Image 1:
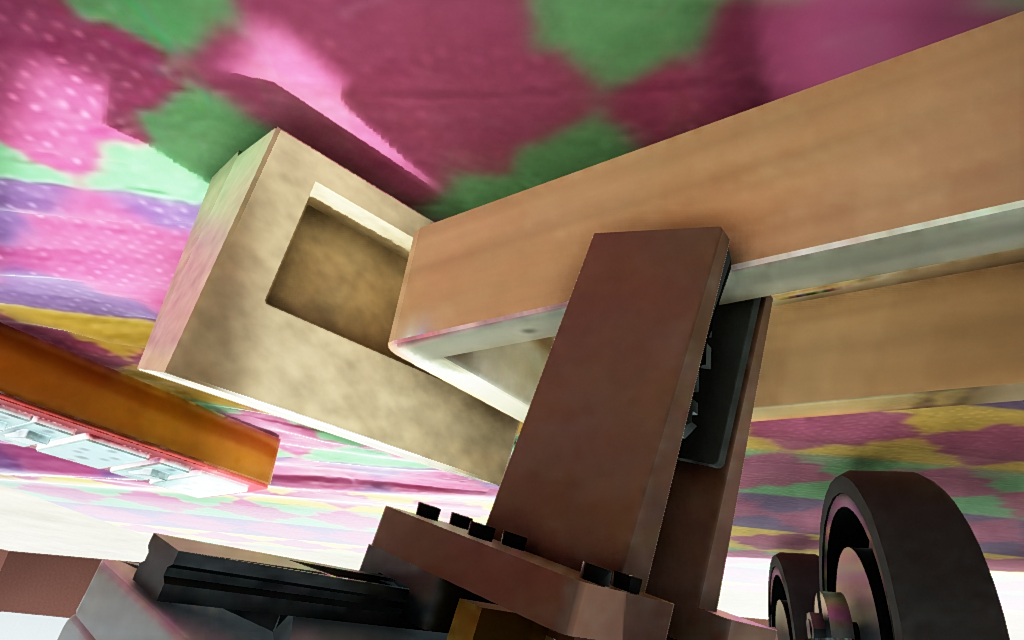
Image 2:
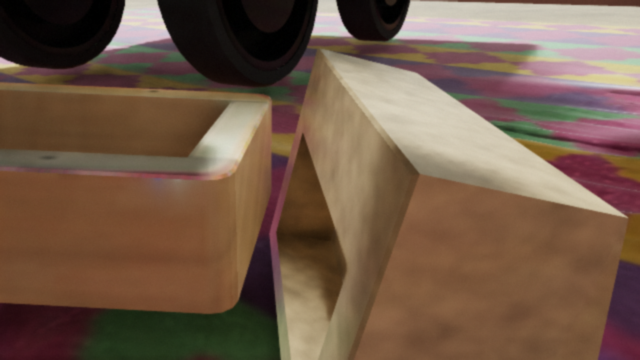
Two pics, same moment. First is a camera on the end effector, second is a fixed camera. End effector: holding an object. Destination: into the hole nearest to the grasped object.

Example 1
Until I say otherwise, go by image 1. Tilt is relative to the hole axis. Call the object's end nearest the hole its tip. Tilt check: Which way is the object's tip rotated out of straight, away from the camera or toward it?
The tip is rotated 14° toward the camera.
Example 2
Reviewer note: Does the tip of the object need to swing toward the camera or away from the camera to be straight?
The tip needs to swing 14° away from the camera.
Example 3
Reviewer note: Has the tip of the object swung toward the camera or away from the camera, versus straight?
The tip has swung 14° toward the camera.
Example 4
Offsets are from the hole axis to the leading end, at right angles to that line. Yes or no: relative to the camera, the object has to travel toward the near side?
Yes
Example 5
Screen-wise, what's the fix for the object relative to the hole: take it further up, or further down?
Take it further up on the screen.
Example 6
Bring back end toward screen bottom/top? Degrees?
Toward screen bottom, 7°
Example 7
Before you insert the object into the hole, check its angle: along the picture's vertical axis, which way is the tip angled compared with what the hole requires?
Down
